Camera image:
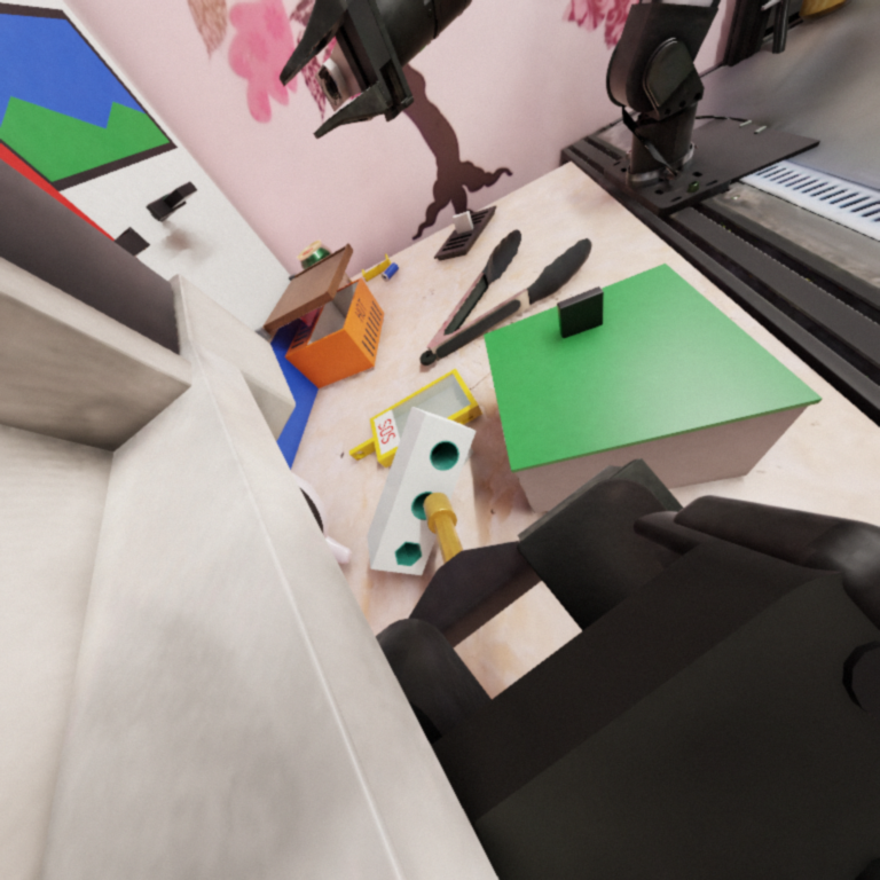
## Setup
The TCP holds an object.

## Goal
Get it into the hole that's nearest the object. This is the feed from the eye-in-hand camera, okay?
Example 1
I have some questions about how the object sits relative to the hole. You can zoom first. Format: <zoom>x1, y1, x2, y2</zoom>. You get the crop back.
<zoom>380, 450, 500, 570</zoom>
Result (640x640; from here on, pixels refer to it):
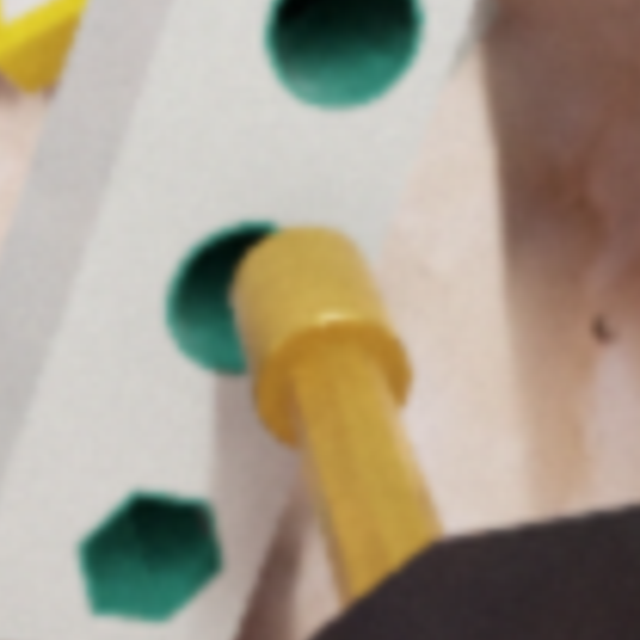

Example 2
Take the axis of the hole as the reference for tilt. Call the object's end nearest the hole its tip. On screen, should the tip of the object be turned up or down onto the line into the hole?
down

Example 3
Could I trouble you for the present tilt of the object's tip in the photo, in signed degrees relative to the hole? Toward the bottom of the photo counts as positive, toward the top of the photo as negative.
-5°

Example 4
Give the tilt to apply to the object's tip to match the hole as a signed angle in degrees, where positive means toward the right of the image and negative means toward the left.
-7°

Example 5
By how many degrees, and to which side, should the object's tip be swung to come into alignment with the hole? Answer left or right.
7 degrees, left

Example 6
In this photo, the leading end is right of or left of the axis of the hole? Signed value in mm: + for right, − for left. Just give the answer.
3.1

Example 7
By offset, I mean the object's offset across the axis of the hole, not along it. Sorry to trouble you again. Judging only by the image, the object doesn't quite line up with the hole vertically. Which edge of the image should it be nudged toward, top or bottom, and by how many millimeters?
Bottom, 8.1 mm

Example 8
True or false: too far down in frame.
False
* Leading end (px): [299, 281]
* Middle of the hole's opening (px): [246, 298]
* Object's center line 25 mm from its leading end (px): [339, 404]
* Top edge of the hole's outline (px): [245, 229]
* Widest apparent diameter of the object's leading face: 138 px
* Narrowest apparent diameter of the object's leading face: 119 px
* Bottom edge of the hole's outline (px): [247, 366]
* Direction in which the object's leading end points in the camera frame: [-0.18, -0.30, 0.94]
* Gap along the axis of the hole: 13.6 mm
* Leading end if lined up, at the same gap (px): [275, 347]
